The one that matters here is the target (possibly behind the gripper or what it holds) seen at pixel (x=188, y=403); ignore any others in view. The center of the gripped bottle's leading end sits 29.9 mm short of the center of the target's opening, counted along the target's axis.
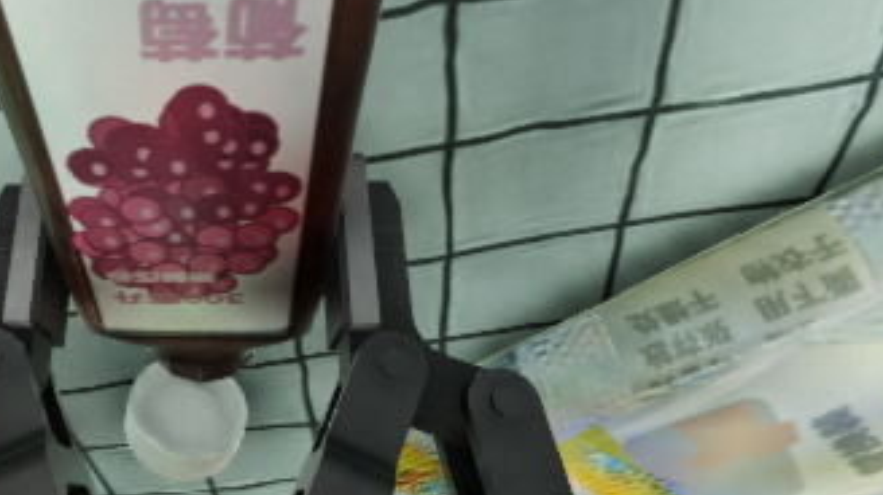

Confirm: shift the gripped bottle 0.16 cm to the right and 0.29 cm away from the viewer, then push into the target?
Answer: No. That move goes the wrong way. Swing the gripped bottle's tail end 9° to the right and 16° away from the viewer, pivoting on its leading end. Shift the gripped bottle 0.16 cm to the right and 0.29 cm toward the viewer. Then guide it straight in.

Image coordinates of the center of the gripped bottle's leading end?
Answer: (203, 331)

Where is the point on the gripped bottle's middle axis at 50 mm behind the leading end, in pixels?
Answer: (195, 224)

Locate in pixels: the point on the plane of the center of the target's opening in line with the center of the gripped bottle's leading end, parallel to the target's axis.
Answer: (186, 394)

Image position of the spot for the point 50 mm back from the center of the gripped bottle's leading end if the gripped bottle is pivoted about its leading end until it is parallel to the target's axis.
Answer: (241, 192)

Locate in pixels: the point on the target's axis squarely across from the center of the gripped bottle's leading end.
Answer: (206, 340)
